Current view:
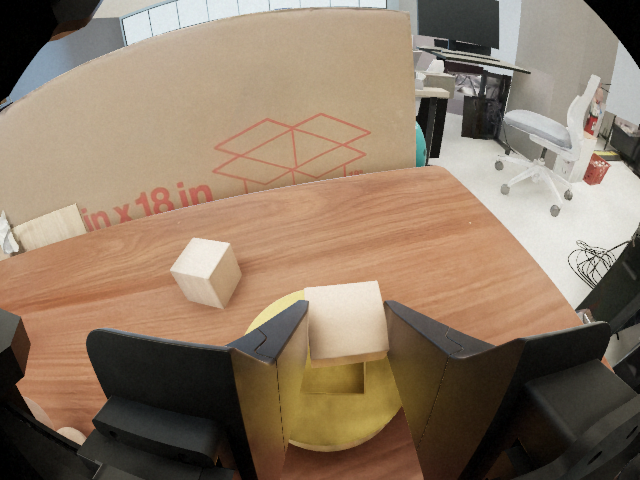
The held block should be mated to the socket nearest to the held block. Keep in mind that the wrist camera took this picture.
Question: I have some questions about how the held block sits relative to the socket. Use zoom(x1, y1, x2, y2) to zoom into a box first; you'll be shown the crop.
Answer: zoom(240, 220, 420, 400)
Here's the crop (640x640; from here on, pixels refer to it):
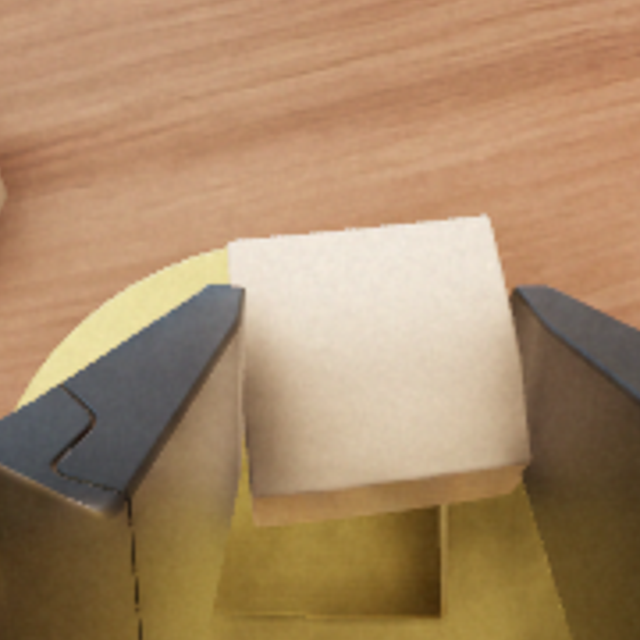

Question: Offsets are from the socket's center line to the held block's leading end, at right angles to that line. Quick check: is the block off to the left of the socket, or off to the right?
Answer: It's off to the right.

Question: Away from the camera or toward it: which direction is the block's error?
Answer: Away from the camera.

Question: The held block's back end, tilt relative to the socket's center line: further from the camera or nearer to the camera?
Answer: Nearer

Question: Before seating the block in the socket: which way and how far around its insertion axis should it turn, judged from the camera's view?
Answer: clockwise 9°

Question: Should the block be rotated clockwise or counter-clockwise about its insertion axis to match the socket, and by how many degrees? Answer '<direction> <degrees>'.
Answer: clockwise 9

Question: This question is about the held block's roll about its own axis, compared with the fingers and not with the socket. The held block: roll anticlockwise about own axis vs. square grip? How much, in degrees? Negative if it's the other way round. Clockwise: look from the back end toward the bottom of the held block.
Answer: 7

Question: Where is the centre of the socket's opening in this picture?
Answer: (302, 484)

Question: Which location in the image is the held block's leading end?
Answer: (367, 396)

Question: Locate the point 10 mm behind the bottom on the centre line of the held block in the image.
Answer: (375, 367)

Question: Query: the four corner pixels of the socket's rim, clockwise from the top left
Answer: (176, 361), (442, 367), (448, 619), (142, 607)

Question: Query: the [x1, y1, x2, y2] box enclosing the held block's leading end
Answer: [231, 272, 512, 529]

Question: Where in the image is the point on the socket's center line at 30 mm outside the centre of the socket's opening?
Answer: (290, 356)

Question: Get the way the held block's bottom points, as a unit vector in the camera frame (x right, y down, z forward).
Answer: [-0.01, 0.59, 0.81]

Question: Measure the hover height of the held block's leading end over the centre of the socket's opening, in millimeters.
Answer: 8.9

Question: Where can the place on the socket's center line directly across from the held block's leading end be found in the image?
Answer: (299, 453)

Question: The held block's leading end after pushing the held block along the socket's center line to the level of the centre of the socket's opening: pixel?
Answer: (366, 430)
